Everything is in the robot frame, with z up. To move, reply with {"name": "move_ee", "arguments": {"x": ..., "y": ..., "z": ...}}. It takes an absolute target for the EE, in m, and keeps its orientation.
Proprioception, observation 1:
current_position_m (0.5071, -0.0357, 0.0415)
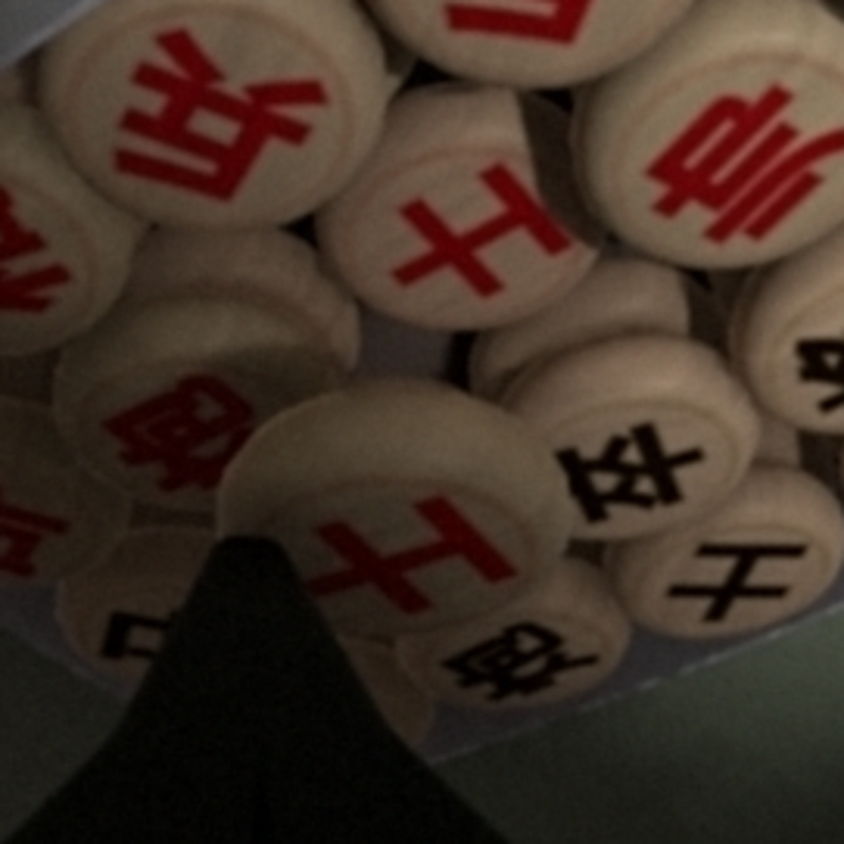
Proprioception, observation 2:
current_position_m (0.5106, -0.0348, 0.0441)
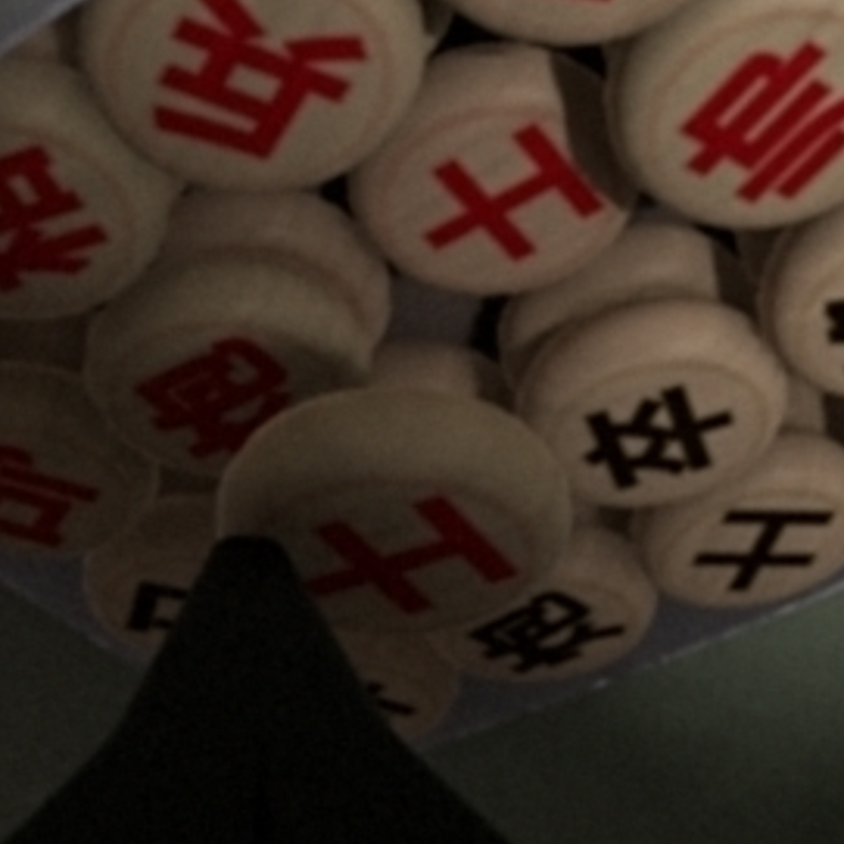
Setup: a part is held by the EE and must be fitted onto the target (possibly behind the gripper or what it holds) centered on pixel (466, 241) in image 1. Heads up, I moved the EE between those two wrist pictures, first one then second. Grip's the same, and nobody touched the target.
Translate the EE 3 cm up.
{"name": "move_ee", "arguments": {"x": 0.5106, "y": -0.0348, "z": 0.0741}}
